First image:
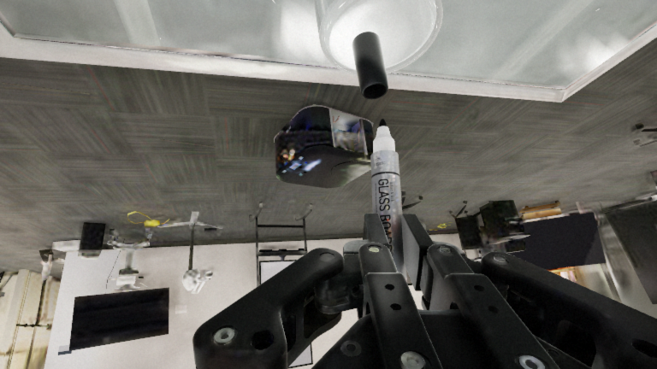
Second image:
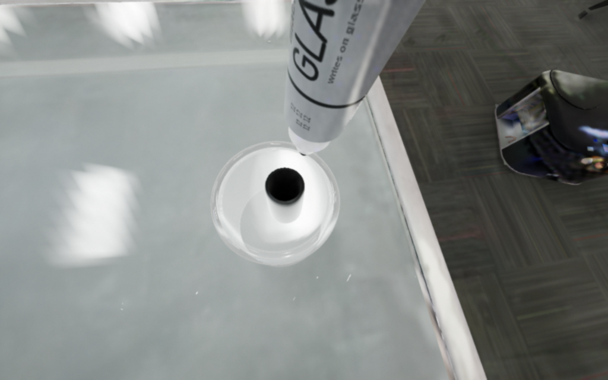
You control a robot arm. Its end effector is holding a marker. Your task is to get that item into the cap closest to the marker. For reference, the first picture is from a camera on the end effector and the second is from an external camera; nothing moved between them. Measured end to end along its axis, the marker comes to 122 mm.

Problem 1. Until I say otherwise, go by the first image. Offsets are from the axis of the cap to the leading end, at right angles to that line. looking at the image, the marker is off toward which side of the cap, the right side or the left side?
the right side
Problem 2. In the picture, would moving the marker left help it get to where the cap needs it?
Yes
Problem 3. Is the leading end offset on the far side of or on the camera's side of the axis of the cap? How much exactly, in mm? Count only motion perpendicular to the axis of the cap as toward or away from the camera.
9 mm to the far side
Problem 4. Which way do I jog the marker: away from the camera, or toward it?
toward
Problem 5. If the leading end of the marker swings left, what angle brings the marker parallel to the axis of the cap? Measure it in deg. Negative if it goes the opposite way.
7
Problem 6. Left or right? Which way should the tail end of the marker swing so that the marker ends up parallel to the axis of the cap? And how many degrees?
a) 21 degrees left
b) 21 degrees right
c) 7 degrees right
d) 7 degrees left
c
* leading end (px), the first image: (382, 119)
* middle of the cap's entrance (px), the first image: (374, 91)
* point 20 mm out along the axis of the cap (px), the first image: (380, 120)
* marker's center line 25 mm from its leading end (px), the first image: (384, 157)
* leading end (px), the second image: (303, 153)
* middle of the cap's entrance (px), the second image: (284, 185)
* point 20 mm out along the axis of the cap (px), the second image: (284, 162)
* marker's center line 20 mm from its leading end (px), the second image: (313, 122)
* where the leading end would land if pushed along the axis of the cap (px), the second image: (300, 170)
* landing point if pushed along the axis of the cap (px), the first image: (378, 99)
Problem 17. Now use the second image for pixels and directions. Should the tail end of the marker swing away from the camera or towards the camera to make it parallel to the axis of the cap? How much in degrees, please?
5 degrees away
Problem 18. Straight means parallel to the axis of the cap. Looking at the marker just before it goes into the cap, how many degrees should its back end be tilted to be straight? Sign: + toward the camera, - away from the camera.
-5°
